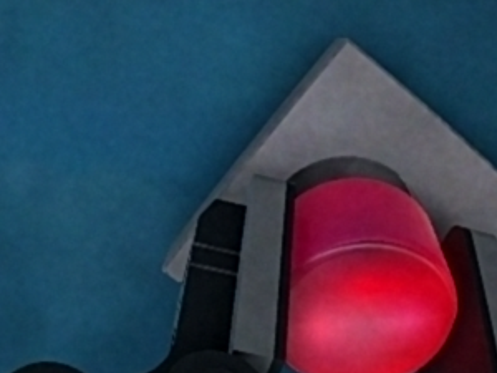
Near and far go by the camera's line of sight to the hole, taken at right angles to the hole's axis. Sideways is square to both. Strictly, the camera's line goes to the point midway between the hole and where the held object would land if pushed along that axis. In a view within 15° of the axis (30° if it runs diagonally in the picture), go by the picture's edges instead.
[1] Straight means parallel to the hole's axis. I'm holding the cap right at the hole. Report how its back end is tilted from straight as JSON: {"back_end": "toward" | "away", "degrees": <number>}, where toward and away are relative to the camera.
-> {"back_end": "away", "degrees": 14}

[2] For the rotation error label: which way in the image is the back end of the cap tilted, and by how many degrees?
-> Left, 7°
